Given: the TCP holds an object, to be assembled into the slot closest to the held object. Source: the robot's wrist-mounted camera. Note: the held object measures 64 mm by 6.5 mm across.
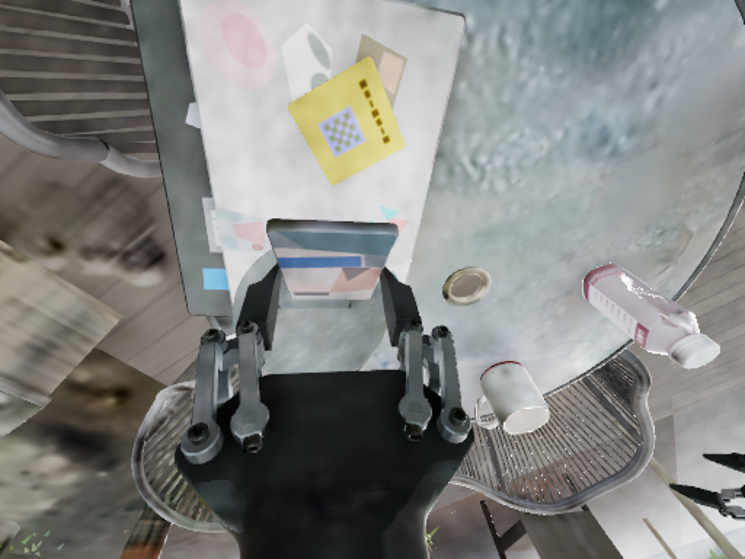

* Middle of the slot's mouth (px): [313, 303]
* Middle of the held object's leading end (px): [331, 296]
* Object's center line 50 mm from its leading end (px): [332, 272]
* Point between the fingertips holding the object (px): [332, 265]
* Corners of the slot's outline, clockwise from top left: [276, 299], [350, 299], [351, 308], [275, 308]
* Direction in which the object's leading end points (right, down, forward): [-0.15, 0.36, 0.92]
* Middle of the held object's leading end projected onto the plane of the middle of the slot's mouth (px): [331, 304]
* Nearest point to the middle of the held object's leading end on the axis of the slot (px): [312, 295]
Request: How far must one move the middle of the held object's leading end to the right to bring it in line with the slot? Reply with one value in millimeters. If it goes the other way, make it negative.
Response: -15
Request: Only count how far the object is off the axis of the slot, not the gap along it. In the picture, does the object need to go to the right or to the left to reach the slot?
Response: It needs to go to the left.
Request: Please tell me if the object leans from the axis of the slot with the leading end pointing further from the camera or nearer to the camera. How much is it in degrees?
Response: Further, 1.5°
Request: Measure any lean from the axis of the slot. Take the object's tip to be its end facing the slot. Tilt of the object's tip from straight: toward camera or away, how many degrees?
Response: Away, 1.5°
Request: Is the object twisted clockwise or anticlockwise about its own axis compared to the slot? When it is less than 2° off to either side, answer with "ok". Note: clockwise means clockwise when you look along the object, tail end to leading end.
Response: ok
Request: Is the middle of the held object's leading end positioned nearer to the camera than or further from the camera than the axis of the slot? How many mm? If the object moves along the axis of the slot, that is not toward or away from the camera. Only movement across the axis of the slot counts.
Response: Nearer, 2 mm
